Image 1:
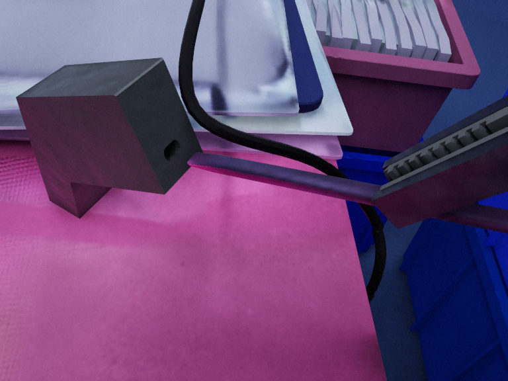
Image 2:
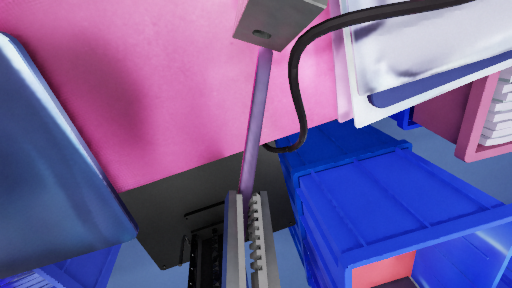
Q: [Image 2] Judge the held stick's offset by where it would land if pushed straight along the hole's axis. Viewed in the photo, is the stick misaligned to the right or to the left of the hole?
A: Right

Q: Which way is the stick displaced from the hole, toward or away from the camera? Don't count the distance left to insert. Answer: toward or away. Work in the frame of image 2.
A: away

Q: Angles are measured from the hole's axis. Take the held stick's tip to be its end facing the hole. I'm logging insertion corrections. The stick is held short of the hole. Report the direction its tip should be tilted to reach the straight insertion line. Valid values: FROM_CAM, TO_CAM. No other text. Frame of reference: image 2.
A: FROM_CAM

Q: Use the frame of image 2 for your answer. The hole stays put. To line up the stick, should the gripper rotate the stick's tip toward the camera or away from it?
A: Rotate the tip 12° away from the camera.
